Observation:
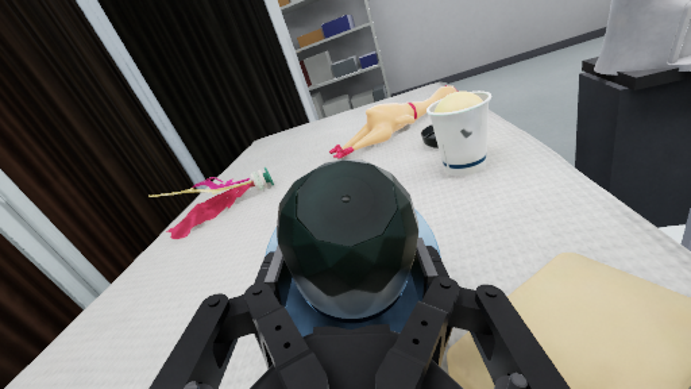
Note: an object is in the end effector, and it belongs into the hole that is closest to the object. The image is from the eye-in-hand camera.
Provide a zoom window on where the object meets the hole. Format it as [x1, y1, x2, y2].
[230, 120, 480, 370]
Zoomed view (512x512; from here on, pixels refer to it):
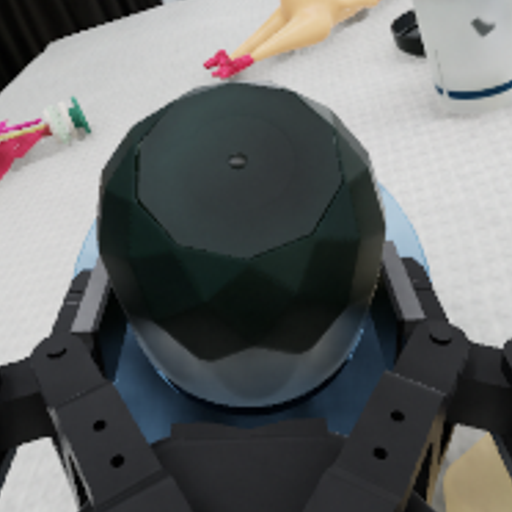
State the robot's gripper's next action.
Tilt the object's rear end 6° toward the camera, pivoting on its leading end. Move the object 0.1 cm toward the camera. Then slide it straight in.
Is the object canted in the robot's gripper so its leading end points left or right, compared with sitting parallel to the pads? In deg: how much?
1° right
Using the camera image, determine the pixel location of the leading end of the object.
(247, 276)
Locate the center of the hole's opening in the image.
(248, 287)
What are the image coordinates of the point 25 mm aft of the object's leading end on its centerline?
(244, 241)
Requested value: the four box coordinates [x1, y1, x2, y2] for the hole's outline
[132, 180, 366, 416]
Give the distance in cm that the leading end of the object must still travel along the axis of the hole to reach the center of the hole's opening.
Hard to tell at this size: roughly 0.7 to 2.8 cm. A closer look would settle it.
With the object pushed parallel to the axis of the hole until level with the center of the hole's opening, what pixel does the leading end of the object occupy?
(248, 285)
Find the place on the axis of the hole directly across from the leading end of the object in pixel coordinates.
(247, 278)
